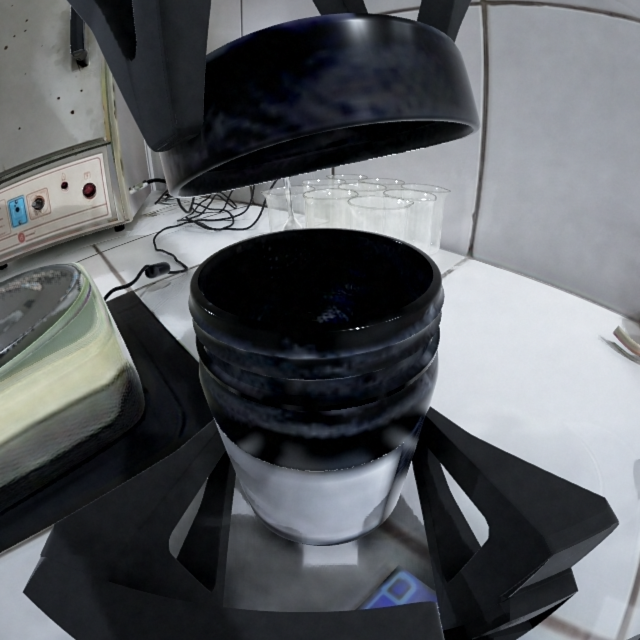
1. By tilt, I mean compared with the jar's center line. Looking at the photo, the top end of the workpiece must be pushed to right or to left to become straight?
right

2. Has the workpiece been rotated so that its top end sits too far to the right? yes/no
no

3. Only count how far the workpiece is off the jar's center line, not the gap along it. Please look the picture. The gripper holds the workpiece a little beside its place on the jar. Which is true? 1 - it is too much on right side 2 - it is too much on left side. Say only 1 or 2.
1

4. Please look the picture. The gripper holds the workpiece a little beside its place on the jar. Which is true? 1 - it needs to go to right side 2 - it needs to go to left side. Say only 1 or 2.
2

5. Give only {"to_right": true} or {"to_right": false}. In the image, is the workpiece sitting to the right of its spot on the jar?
{"to_right": true}

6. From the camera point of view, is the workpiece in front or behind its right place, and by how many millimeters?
Behind, 2.0 mm

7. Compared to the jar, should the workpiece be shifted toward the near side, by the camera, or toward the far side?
Toward the near side, 2.0 mm.

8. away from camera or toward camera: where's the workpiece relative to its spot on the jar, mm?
away from camera, 2.0 mm

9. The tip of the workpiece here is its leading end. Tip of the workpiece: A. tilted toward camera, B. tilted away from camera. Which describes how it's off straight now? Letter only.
A

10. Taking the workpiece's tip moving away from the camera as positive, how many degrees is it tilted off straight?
-10°

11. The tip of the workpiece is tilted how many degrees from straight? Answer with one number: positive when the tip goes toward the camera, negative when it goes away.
+10°
